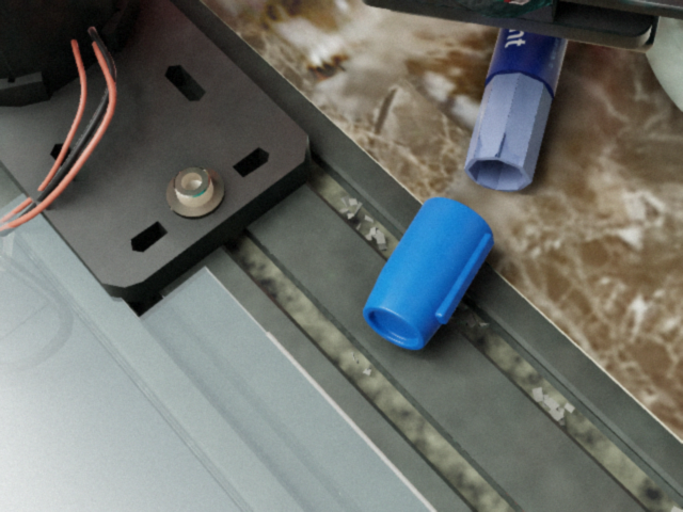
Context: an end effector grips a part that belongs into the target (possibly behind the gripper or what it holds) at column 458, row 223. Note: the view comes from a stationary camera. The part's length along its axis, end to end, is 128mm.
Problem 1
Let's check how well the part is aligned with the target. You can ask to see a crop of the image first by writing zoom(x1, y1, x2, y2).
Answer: zoom(303, 0, 683, 380)
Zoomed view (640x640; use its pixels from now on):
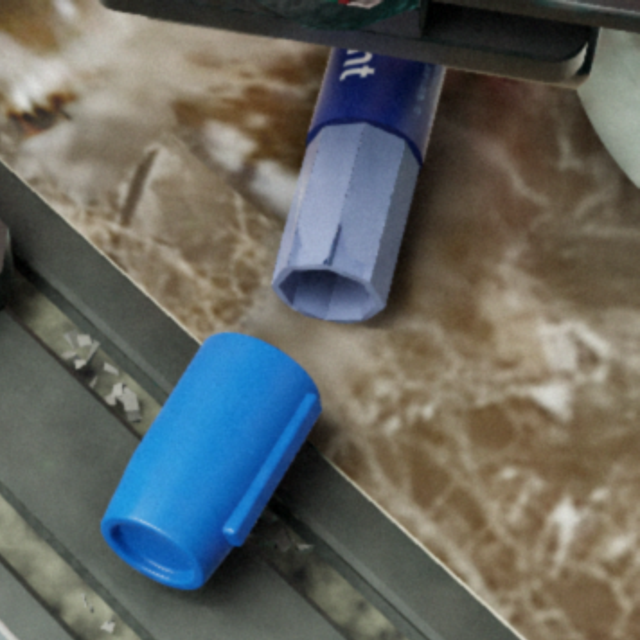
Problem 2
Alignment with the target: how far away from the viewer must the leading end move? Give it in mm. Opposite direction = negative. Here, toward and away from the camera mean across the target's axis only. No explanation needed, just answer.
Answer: -2.7
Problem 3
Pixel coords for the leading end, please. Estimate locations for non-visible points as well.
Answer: (327, 295)
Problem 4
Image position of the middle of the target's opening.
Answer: (261, 376)
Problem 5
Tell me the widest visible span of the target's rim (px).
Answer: 125 px
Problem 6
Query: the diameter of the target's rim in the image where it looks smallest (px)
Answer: 59 px
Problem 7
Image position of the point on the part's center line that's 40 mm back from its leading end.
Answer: (379, 96)
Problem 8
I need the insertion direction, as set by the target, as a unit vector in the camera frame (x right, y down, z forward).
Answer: [-0.51, 0.76, -0.40]
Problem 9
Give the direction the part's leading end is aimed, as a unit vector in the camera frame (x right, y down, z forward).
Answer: [-0.28, 0.87, -0.41]
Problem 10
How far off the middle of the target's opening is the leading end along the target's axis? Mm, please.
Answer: 20.1 mm
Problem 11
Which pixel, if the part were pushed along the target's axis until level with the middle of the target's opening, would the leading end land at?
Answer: (269, 390)
